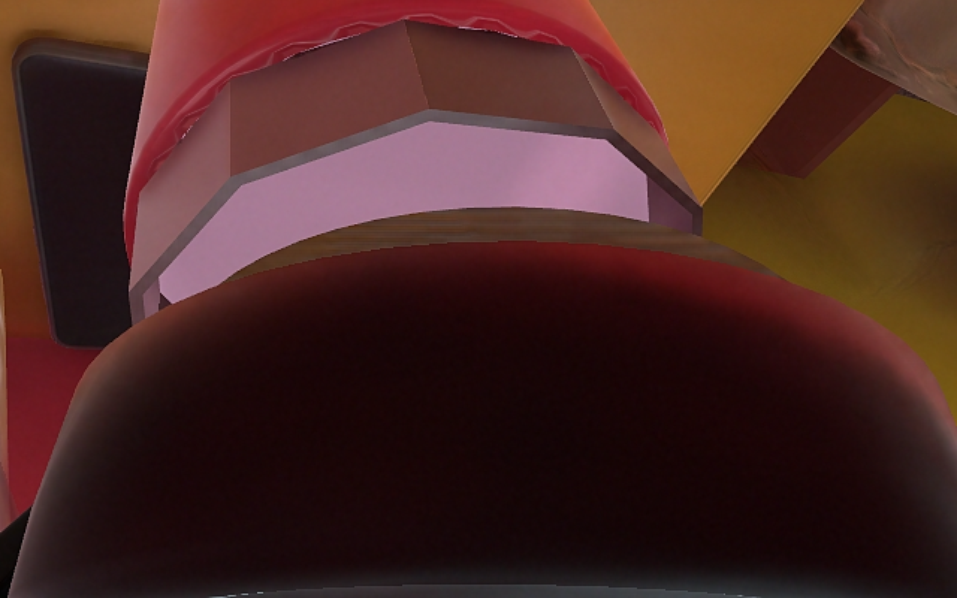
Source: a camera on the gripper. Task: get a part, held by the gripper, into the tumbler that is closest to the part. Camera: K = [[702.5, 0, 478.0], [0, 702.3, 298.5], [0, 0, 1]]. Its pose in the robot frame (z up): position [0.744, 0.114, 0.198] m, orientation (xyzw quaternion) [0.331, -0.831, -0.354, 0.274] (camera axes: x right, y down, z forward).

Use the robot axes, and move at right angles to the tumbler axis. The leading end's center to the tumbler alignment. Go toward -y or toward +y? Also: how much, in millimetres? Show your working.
Move to the right ≈ -5.3 mm, along [-0.55, -0.83, 0.00]
Move further from the camera ≈ 7.4 mm, along [-0.83, 0.55, 0.00]
y: -5.3 × -0.83 + 7.4 × 0.55 = 8.5 mm
So: 8.5 mm +y
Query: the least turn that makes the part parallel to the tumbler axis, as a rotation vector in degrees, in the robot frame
[13, -6, 0]
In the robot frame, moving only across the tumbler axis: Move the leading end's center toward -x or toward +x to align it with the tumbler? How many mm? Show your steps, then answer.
Move to the right ≈ -5.3 mm, along [-0.55, -0.83, 0.00]
Move further from the camera ≈ 7.4 mm, along [-0.83, 0.55, 0.00]
x: -5.3 × -0.55 + 7.4 × -0.83 = -3.2 mm
So: 3.2 mm -x
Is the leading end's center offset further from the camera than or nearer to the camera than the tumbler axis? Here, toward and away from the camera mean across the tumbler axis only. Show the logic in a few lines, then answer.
Leading end at x=499, y=416, tumbler at x=437, y=342
Gap along the axis ≈ 17.3 mm
Pushed straight in, it lands at x=468, y=301
Its miss has a component of 32.2 px nearer to the camera
Scale that way ≈ 4.32 px/mm
Offset = 32.2 / 4.32 = 7.5 mm
So: Nearer
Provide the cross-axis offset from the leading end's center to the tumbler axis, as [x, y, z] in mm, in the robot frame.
[-3.3, 8.6, 0.0]
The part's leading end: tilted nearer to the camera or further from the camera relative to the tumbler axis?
Nearer
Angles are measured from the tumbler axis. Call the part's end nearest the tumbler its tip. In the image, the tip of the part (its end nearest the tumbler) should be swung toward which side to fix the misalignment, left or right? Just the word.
left
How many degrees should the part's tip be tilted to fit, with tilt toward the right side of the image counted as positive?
-14°
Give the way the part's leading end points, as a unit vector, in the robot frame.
[-0.11, -0.23, -0.97]
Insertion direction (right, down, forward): [-0.22, -0.77, 0.60]
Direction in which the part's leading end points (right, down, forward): [0.02, -0.83, 0.56]
